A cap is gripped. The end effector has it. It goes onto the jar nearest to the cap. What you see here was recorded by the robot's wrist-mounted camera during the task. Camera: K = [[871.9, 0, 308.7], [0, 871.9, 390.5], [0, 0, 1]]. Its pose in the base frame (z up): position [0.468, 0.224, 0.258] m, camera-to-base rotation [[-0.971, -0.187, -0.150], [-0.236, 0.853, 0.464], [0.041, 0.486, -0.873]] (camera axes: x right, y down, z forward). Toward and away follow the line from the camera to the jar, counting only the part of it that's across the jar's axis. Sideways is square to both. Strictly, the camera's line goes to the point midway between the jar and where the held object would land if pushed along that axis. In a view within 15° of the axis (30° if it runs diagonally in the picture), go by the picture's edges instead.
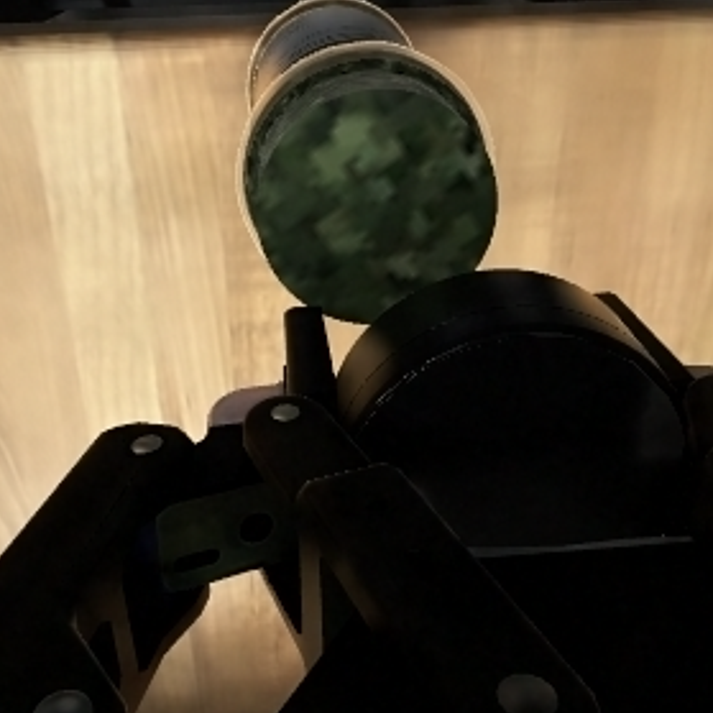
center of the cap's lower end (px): (484, 416)
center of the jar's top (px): (377, 214)
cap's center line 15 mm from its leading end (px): (506, 470)
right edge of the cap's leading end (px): (639, 358)
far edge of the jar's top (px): (418, 316)
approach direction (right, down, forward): [-0.04, -0.49, 0.87]
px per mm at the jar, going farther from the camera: 5.6
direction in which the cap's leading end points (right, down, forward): [-0.04, -0.49, 0.87]
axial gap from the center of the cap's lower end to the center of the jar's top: 27 mm
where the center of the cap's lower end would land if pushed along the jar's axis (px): (452, 340)

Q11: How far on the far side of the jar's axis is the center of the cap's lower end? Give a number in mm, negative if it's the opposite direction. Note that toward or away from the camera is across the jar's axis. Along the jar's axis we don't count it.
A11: +28

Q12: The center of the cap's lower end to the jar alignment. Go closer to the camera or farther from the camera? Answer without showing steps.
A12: closer

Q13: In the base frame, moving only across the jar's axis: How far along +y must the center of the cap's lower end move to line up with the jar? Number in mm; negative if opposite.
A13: -20

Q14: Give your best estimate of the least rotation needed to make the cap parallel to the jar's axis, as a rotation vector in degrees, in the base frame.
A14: [0, 0, 0]

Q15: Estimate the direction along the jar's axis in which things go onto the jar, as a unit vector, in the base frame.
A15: [0.00, 0.00, -1.00]

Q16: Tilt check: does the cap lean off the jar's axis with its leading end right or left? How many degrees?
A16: right, 0.2°

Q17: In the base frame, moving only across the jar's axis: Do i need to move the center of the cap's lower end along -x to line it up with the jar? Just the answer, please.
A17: no
